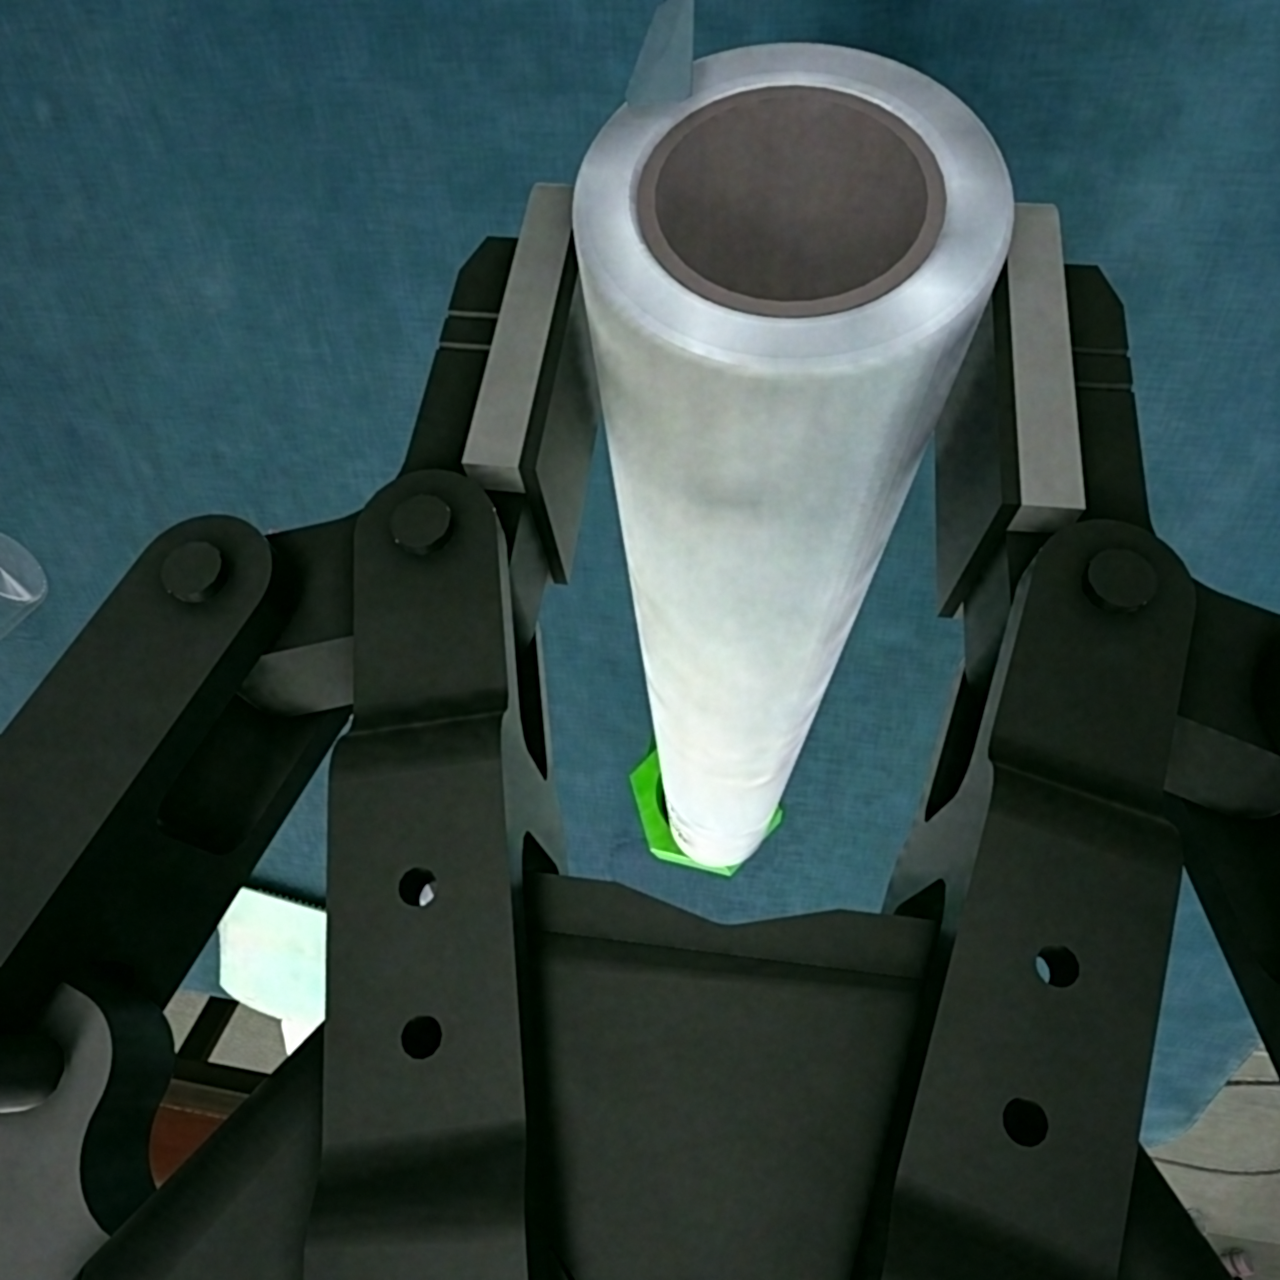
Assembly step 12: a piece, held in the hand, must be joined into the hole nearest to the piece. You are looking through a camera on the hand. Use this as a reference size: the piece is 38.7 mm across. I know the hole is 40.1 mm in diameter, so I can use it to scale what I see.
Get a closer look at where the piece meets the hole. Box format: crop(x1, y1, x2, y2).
crop(620, 740, 870, 990)
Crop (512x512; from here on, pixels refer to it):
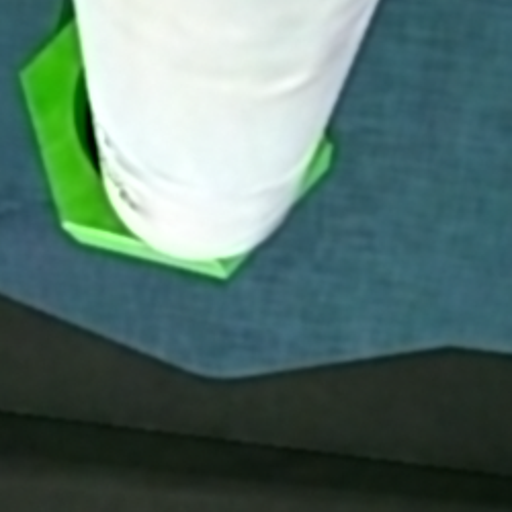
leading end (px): (201, 159)
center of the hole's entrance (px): (173, 107)
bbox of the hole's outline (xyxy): [73, 8, 274, 209]
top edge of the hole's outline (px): (170, 8)
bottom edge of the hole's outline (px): (175, 209)
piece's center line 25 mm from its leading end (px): (204, 134)
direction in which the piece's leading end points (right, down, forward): [0.06, 0.36, 0.93]
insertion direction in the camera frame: [0.12, 0.32, 0.94]
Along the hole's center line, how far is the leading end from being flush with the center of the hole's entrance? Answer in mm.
Unclear from nearly end-on: about 0 to 22 mm. A side view would settle it.
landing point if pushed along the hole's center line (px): (202, 161)
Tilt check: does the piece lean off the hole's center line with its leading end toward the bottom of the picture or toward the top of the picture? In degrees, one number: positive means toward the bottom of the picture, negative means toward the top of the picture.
+3
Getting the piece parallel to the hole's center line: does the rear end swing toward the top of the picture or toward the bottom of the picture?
down
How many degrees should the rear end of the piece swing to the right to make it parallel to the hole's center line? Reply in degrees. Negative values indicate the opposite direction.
-4
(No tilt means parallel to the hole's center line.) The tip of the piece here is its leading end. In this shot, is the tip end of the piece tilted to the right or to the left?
It's tilted to the left.
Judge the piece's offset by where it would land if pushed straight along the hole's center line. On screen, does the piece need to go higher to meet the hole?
Yes
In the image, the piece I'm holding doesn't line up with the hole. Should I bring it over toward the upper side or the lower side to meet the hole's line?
upper
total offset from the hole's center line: 12 mm
